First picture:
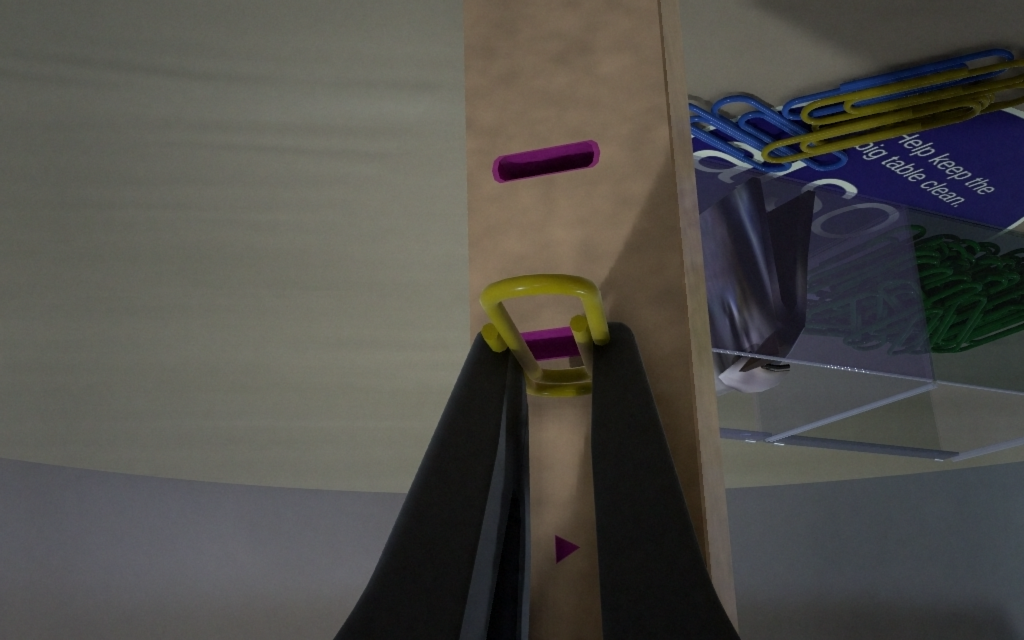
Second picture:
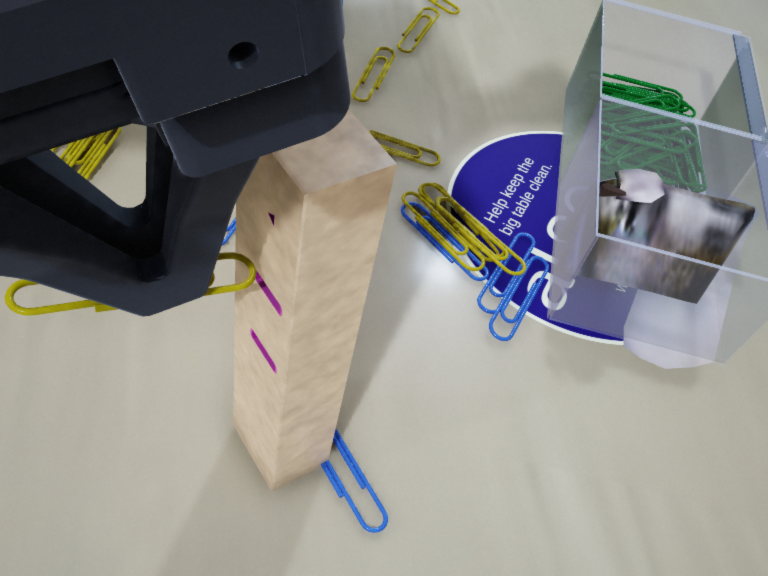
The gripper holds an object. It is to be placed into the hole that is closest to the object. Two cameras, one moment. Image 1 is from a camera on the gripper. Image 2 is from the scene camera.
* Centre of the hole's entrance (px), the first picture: (553, 343)
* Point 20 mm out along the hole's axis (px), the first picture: (502, 289)

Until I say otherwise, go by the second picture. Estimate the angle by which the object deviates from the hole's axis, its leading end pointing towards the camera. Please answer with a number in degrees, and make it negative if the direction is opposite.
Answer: 0.7
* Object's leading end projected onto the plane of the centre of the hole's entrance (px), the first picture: (577, 394)
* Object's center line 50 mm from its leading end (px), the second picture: (7, 302)

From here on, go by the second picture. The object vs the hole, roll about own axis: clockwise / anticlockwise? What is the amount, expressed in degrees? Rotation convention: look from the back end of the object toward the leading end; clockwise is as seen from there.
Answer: Clockwise, 0.5°

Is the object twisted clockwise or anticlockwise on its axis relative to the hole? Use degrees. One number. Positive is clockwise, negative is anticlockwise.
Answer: 0.5
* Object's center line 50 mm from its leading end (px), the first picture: (523, 284)
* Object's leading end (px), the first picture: (573, 390)
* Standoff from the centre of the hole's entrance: 1.9 mm
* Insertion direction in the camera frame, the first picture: [0.30, 0.30, 0.90]
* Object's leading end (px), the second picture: (255, 267)

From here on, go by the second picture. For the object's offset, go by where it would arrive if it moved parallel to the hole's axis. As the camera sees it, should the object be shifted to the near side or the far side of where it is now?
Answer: the far side

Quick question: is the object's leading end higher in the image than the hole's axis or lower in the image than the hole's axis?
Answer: Higher

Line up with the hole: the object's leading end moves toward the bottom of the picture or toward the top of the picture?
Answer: Down
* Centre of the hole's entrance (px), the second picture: (267, 291)

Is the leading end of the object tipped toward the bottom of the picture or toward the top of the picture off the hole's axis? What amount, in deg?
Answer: Down, 12.0°

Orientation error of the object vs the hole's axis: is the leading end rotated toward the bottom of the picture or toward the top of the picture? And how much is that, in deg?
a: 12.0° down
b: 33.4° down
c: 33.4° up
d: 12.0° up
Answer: a
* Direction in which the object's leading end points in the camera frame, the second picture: [0.88, -0.15, 0.45]

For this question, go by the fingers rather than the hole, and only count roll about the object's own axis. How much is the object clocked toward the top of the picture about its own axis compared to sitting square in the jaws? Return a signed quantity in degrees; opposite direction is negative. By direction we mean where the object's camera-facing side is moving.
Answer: 2.1
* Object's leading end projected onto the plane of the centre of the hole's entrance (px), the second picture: (262, 265)

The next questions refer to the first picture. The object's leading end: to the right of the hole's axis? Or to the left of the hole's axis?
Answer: Right
